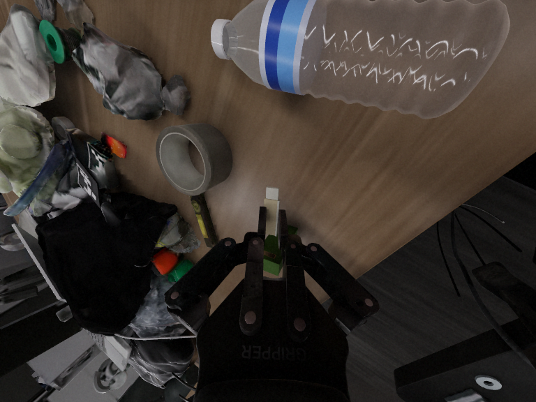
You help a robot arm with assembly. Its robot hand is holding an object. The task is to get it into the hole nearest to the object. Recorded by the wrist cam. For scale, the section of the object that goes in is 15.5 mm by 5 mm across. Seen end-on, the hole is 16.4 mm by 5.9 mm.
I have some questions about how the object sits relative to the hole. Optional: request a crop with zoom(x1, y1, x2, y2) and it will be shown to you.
zoom(230, 170, 330, 270)
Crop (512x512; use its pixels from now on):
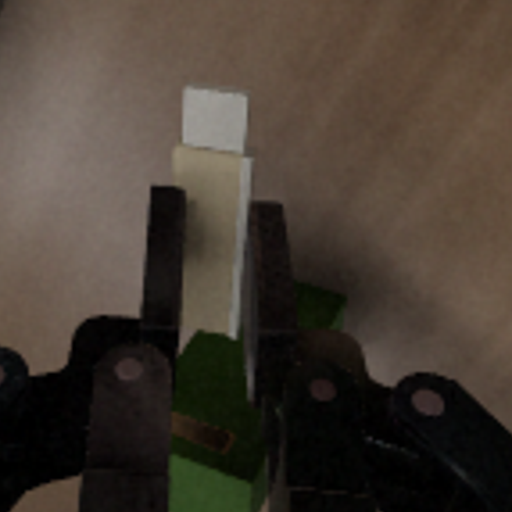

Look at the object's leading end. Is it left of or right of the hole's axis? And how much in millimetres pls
0.3 mm right

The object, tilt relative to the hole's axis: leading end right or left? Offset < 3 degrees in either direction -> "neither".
neither

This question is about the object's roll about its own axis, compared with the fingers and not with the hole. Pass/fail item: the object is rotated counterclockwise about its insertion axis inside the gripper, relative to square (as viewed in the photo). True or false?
False

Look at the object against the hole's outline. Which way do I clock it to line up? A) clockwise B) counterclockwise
A

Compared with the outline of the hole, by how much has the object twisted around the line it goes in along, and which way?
Anticlockwise, 10°.
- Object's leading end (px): x=203, y=326
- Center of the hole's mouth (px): x=193, y=430
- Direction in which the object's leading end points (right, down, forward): [-0.04, 0.87, 0.49]
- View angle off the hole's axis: 46 degrees
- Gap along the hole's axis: 28.6 mm
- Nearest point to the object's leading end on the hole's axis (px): x=202, y=329
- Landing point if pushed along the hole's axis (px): x=195, y=426
